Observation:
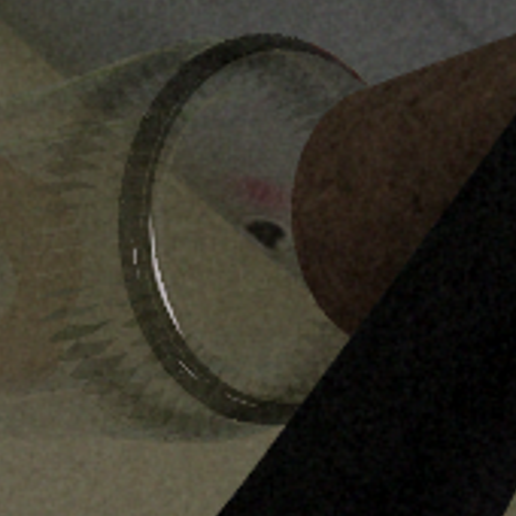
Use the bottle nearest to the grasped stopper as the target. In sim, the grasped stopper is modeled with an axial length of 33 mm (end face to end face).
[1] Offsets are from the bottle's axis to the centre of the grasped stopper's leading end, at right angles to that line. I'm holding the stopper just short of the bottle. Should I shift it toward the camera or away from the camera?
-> I should shift it away from the camera.
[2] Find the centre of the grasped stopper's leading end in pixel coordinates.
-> (382, 216)
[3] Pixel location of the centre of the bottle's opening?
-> (294, 220)
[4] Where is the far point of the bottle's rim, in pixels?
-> (404, 203)
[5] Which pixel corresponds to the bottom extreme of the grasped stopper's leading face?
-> (398, 348)
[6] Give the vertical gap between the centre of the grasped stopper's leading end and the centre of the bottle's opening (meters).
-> 0.013 m
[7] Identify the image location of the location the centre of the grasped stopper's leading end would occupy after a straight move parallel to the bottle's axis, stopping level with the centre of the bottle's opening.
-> (254, 236)
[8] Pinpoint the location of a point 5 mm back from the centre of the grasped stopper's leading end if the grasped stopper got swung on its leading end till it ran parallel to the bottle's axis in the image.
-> (436, 207)
